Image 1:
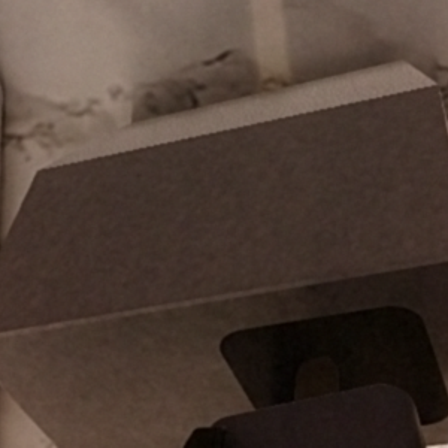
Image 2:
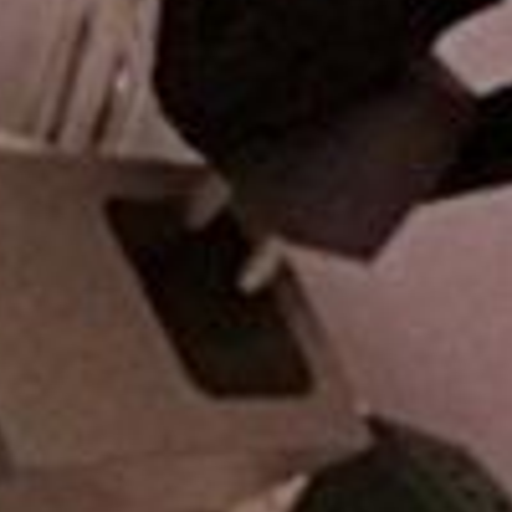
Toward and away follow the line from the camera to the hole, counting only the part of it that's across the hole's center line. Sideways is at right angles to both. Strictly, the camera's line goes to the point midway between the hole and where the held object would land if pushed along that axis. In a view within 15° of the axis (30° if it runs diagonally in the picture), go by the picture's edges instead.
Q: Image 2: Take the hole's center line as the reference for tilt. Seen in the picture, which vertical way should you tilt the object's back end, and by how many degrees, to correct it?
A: Down, 14°
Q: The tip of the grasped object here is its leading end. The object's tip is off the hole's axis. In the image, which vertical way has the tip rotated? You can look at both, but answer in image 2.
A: Down
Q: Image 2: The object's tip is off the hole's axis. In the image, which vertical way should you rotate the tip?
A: Up
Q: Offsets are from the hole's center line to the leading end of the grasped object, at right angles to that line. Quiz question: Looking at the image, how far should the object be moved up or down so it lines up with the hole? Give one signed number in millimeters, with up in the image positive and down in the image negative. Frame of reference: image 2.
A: -4.5 mm
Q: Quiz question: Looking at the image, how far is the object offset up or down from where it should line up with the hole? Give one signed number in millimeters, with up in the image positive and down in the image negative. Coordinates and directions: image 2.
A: +4.5 mm
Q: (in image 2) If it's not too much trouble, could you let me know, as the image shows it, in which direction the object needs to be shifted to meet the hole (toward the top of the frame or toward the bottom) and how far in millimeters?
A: Toward the bottom of the frame, 4.5 mm
